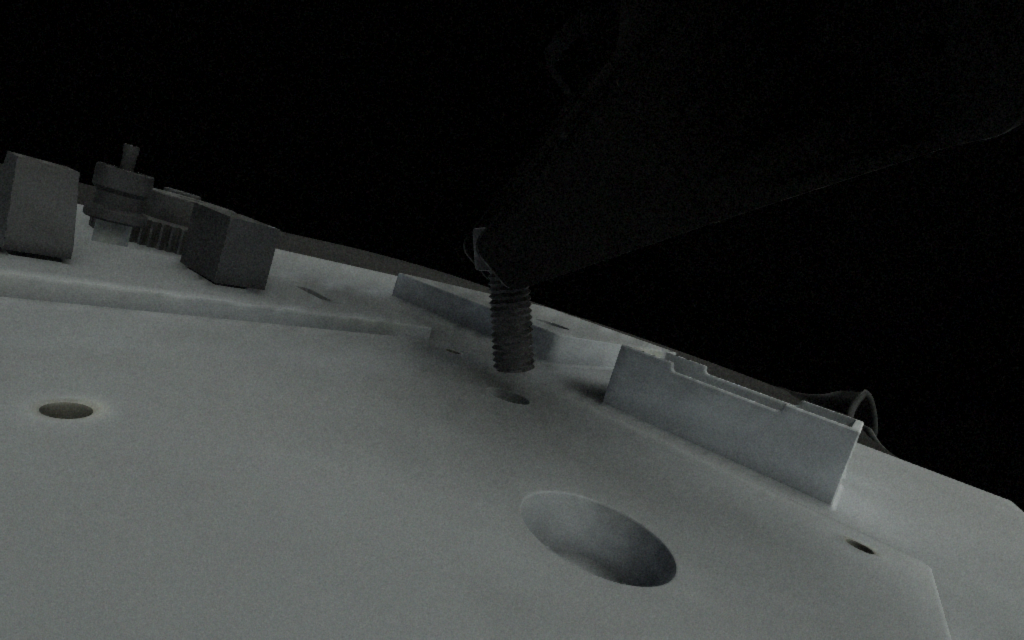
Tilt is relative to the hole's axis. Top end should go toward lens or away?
away

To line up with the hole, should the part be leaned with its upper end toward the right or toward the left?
Its upper end should be leaned toward the right.

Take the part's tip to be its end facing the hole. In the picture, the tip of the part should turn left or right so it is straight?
left
